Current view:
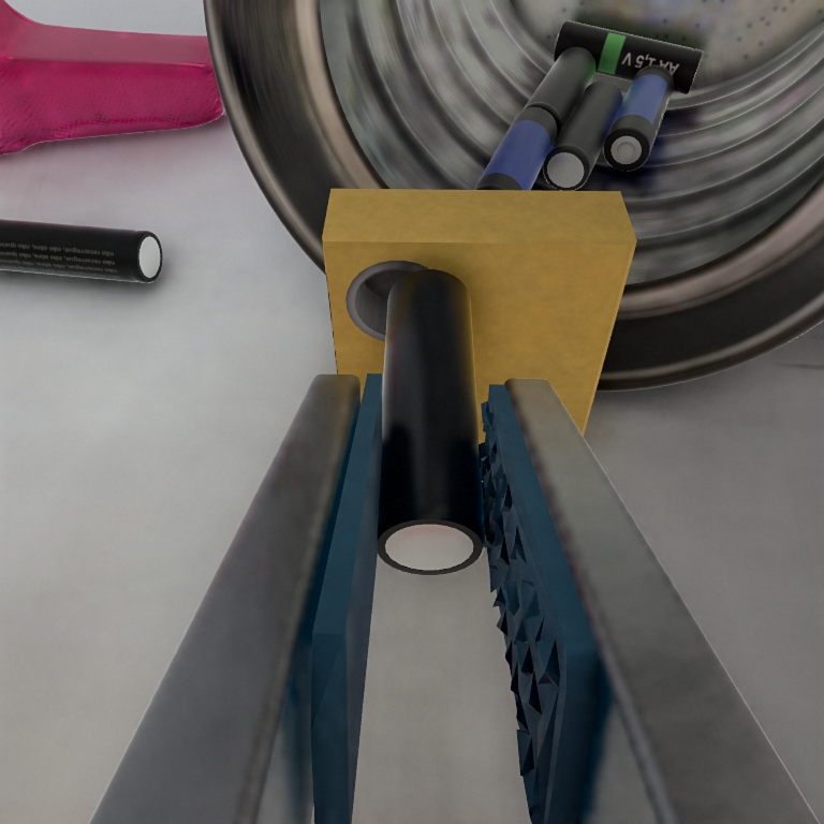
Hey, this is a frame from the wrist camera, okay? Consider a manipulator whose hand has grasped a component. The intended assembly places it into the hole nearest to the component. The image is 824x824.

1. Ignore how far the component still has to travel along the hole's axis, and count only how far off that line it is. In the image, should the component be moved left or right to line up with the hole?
Left
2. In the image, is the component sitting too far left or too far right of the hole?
Right
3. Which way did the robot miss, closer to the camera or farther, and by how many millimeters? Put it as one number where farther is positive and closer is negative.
-2.9 mm
